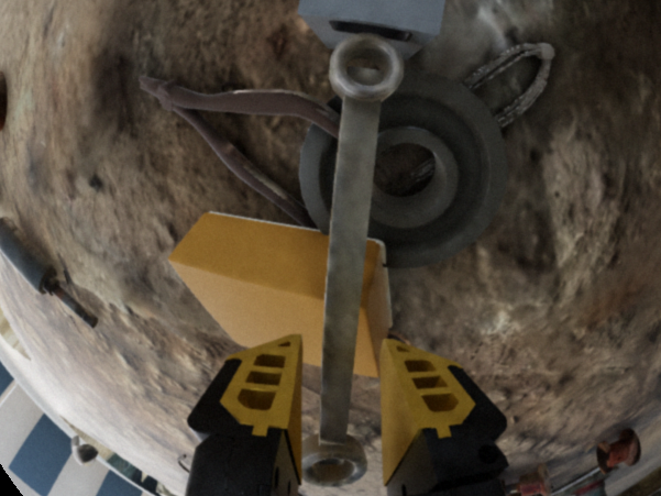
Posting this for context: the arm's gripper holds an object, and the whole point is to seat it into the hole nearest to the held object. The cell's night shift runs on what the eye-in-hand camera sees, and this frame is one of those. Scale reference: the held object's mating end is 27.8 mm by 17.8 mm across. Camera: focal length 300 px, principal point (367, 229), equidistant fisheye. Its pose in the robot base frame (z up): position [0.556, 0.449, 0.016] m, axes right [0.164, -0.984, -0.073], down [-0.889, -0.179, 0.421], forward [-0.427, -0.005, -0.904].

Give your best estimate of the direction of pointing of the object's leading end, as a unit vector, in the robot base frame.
[0.95, 0.10, -0.29]
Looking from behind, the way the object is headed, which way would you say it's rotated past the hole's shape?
Clockwise.
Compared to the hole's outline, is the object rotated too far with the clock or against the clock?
with
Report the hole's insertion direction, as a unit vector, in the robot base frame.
[1.00, 0.00, 0.00]
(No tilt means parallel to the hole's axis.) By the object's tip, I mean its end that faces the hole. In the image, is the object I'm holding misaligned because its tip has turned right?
No
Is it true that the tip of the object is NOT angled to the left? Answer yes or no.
no
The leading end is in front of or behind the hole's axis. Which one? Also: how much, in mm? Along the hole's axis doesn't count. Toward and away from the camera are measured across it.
Unclear from this view: somewhere between 5.0 mm in front and 5.0 mm behind. A closer look or another angle would help.
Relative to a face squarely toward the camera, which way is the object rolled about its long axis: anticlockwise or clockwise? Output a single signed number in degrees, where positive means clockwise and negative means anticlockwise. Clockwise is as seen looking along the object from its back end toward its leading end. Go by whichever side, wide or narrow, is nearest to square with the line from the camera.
8
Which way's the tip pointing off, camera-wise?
Away from the camera.
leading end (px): (368, 39)
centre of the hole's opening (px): (370, 30)
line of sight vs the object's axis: 62°
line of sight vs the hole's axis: 78°
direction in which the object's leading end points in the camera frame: [0.08, -0.99, -0.15]
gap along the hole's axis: 4.6 mm
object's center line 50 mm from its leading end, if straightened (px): (348, 156)
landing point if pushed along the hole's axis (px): (369, 29)
